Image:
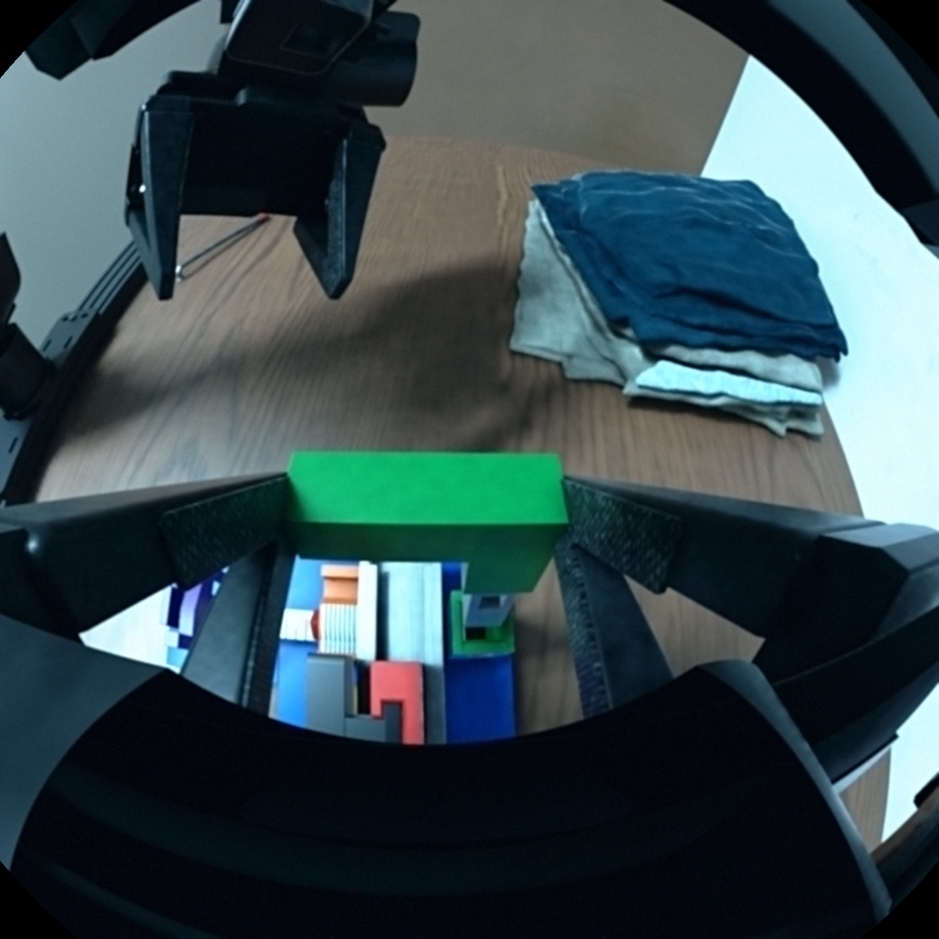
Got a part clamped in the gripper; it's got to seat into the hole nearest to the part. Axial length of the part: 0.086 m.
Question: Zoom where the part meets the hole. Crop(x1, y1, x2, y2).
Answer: crop(420, 550, 540, 670)
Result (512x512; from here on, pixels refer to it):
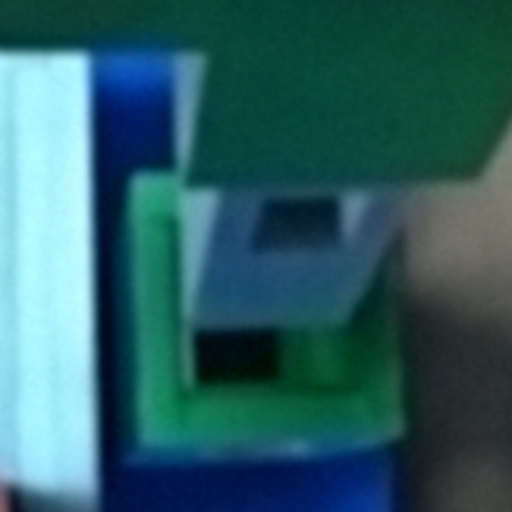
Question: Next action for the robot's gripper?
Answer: Swing the part's tail end 9.5° down in the image, pivoting on its leading end. Move the part 1.7 mm right and 2.6 mm down in the image. Then slide it straight in.
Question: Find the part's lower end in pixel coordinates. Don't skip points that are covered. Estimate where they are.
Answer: (255, 270)
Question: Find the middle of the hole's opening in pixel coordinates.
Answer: (267, 306)
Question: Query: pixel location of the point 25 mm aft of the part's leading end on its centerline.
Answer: (287, 174)
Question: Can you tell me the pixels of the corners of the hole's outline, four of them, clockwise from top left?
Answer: (176, 223), (349, 218), (358, 388), (181, 395)
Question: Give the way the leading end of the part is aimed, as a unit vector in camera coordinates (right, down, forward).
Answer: [-0.08, 0.60, 0.79]
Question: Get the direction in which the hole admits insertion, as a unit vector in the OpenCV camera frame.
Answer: [-0.09, 0.46, 0.88]
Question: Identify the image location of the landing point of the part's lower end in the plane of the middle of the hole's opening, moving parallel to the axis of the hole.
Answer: (248, 279)
